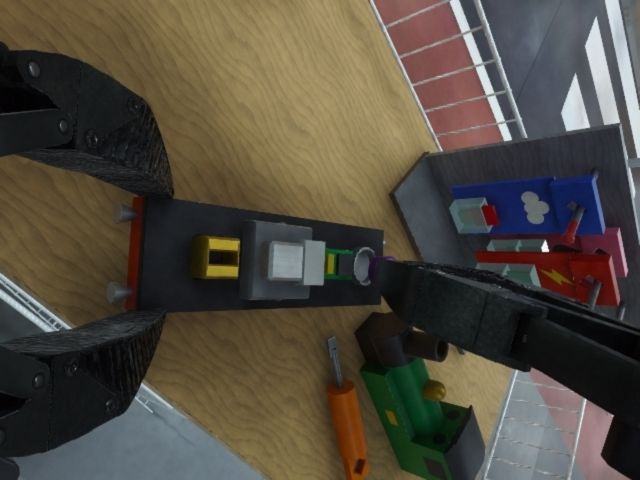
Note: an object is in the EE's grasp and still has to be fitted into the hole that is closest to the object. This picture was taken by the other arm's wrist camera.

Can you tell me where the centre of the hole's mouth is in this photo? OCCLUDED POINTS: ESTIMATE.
(366, 266)

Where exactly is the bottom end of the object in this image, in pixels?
(377, 271)

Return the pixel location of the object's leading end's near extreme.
(367, 271)

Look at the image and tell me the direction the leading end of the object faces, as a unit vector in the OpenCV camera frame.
[-0.70, 0.02, 0.72]

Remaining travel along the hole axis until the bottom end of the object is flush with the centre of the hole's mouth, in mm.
6.8 mm

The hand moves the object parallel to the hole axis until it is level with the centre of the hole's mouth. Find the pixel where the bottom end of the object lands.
(368, 271)

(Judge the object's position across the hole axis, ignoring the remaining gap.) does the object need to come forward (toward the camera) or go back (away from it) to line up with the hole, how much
forward, 1.9 mm

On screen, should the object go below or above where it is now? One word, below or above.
above

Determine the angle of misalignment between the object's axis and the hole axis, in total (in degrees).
1°
